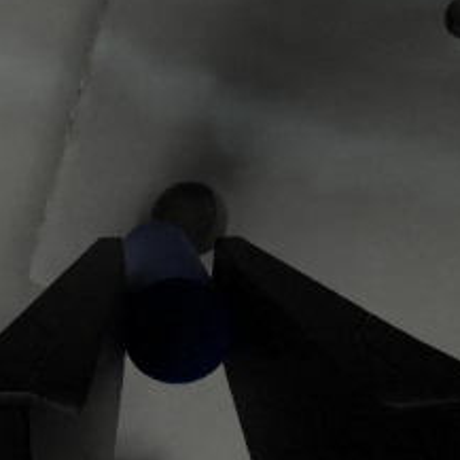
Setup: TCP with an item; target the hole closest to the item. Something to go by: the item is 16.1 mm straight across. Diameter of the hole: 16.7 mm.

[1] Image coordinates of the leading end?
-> (155, 256)

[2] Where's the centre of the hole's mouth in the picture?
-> (190, 219)

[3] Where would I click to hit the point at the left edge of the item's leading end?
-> (118, 256)

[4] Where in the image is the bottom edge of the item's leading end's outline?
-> (155, 292)

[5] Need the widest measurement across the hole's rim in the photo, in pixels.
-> 76

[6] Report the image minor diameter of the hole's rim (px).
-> 74

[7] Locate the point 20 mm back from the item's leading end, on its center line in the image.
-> (162, 280)

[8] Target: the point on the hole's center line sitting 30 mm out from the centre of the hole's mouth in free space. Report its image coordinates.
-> (212, 246)

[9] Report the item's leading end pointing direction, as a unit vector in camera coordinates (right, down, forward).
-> [0.00, -0.15, 0.99]

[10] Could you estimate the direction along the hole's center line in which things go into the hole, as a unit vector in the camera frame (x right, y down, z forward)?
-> [-0.02, -0.14, 0.99]

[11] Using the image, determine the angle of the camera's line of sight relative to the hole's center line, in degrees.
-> 12

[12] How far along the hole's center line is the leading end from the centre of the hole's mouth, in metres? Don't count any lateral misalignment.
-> Unclear from nearly end-on: probably 0.0000 to 0.0060 m. A side view would help.

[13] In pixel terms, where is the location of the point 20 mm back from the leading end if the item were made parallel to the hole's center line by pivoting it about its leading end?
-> (164, 279)

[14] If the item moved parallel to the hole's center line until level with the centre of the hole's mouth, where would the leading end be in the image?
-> (154, 253)

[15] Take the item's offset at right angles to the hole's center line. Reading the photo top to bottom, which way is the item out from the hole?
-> Toward the bottom

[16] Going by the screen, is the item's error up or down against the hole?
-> The error is down on the screen.

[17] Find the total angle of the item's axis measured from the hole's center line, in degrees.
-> 1
